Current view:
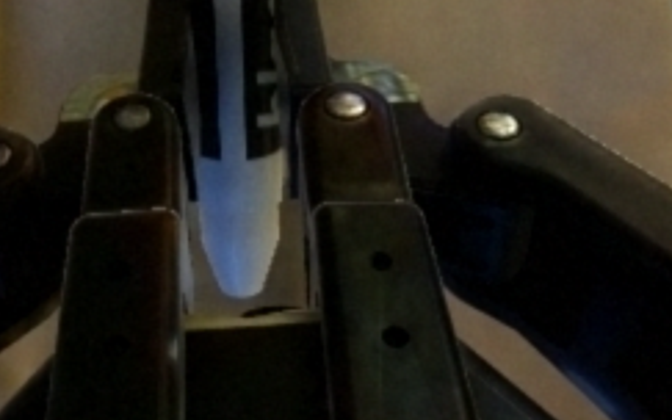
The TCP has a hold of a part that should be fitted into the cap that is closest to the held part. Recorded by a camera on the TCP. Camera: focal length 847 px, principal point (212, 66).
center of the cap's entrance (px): (280, 317)
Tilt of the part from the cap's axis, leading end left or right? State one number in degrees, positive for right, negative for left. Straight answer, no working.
1
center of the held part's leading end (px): (241, 286)
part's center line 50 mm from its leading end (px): (232, 28)
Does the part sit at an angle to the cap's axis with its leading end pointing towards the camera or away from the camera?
away
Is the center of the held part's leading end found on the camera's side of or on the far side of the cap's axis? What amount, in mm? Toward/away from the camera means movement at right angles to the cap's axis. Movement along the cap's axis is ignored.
camera's side, 2 mm
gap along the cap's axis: 7 mm
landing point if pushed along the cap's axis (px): (242, 321)
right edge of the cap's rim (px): (318, 317)
